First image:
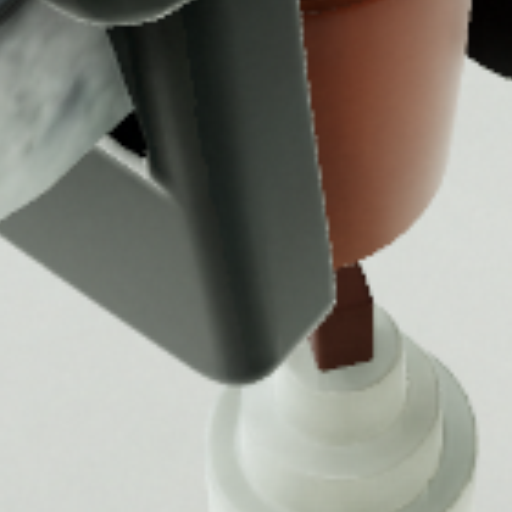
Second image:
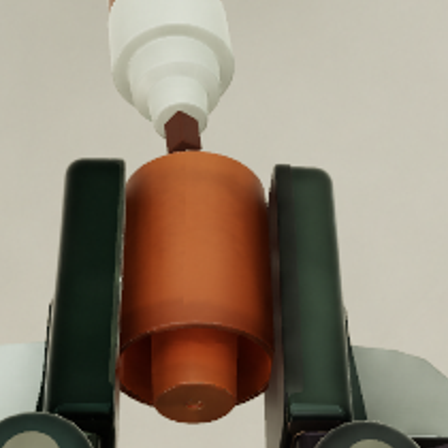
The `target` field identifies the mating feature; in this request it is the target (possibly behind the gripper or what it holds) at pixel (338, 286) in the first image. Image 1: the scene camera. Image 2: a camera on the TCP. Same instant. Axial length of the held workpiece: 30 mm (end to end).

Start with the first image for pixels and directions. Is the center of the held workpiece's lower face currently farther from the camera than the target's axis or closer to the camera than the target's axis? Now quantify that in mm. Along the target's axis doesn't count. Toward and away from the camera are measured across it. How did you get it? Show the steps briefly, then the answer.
The first image: leading end at [288, 135], target at [338, 286]
The second image: leading end at [194, 197], target at [184, 152]
Let g be the gap along the axis, d the offset away from the first image's camera, and s the offset to the right in the first image
s ≈ -2.6 mm
In the first image it looks 8.5 mm out along the axis: 0.57 g + 0.82 d + 0.01 s = 8.5
In the second image it looks 5.7 mm out along the axis: 0.69 g - 0.4 d + 0.6 s = 5.7
Solving: g = 11.8 mm, d = 2.2 mm
Answer: farther, 2.2 mm
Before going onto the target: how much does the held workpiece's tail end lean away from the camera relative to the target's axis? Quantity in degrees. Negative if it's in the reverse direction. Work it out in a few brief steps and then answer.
Leading end at [288, 135]
10 mm back along its center line: [283, 34]
If it were straight, that would be at [282, 15]
The difference has a component of 17.9 px closer to the camera
At about 14.5 px/mm, that's 17.9 / 14.5 = 1.2 mm
Its tail end leans asin(1.2 / 10) = 7° that way, so its leading end points farther from the camera
Answer: -7
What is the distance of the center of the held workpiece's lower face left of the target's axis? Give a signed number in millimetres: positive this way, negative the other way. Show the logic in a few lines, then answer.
Leading end at [288, 135], target at [338, 286]
Gap along the axis ≈ 11.7 mm
Pushed straight on, it lands at [294, 258]
Its miss has a component of 43.6 px left
Scale that way ≈ 16.97 px/mm
Offset = 43.6 / 16.97 = 2.6 mm
Answer: 2.6
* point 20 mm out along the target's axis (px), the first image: [334, 68]
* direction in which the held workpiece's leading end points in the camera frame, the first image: [-0.10, 0.48, 0.87]
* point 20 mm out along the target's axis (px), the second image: [199, 263]
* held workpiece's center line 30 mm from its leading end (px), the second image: [194, 403]
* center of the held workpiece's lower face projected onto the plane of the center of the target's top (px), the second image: [185, 134]
